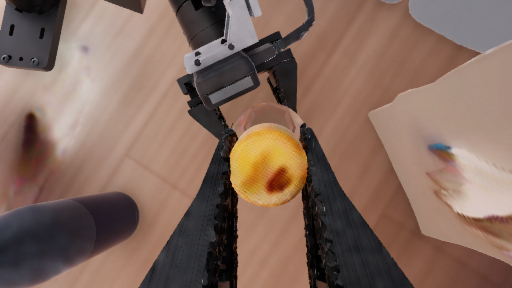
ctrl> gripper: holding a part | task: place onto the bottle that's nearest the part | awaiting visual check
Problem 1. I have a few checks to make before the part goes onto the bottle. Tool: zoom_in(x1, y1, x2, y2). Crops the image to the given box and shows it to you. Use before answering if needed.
zoom_in(140, 70, 340, 270)
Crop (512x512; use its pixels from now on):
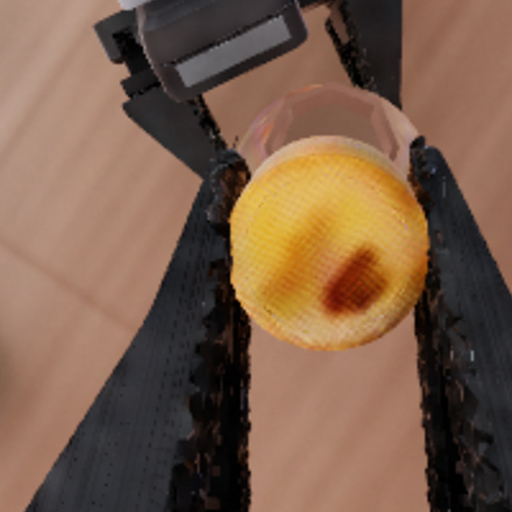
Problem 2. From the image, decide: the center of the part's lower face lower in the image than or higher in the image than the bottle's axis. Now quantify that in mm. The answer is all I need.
lower, 15 mm
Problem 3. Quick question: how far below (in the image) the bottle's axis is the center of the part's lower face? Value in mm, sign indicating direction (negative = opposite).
15
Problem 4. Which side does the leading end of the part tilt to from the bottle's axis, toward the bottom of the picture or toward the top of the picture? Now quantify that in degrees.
up, 18°
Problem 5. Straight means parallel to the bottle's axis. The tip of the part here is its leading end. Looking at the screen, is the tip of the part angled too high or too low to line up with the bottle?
Too high
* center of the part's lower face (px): (328, 223)
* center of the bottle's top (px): (331, 146)
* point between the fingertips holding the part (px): (325, 162)
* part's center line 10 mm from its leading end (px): (327, 239)
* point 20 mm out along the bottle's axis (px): (331, 129)
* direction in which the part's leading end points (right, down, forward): [0.06, -0.22, 0.97]
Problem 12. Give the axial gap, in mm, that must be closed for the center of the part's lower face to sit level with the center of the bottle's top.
Unclear when looking along the axis: roughly 8 to 22 mm. A look from the side would settle it.
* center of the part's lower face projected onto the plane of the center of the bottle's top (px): (328, 225)
